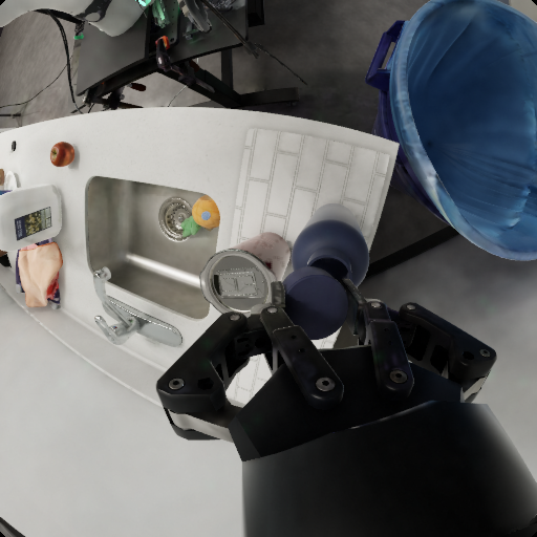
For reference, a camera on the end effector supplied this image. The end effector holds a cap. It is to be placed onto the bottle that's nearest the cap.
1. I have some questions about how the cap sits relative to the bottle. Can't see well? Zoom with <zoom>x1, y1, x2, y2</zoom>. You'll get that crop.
<zoom>250, 220, 380, 350</zoom>
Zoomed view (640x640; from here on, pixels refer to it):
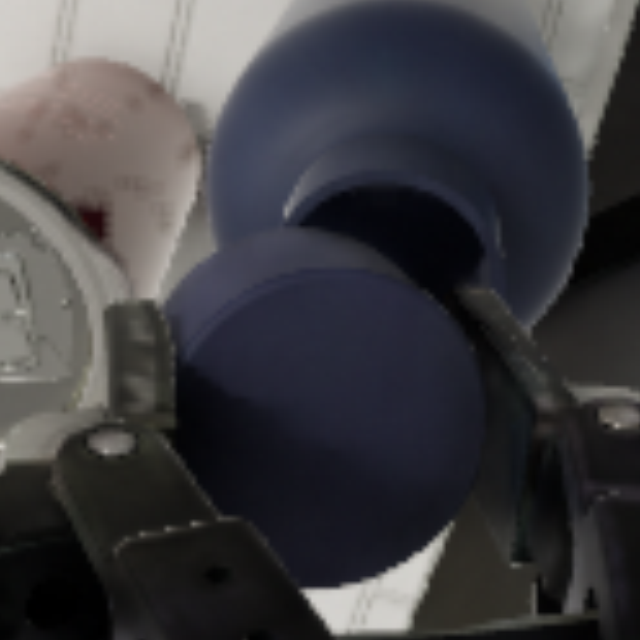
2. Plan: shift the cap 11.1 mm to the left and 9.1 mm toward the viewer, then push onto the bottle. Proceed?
No. That move goes the wrong way. Tilt the cap's rear end 15° to the left and 11° away from the viewer, pivoting on its leading end. Move the cap 11.1 mm to the right and 9.1 mm toward the viewer. Then push it straight on.
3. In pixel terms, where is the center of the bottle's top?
[385, 285]
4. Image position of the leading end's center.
[290, 372]
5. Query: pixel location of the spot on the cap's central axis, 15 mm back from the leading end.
[309, 406]
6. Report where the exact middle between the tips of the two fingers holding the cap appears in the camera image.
[298, 353]
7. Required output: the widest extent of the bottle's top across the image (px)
241
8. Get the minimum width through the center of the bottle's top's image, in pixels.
222
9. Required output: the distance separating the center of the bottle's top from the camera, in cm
19.4 cm
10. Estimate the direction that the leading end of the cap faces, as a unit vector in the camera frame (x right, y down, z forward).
[-0.02, -0.19, 0.98]
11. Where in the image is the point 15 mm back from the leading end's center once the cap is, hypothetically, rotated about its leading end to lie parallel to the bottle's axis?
[277, 421]
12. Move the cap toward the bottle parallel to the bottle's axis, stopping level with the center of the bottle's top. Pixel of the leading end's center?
[303, 325]
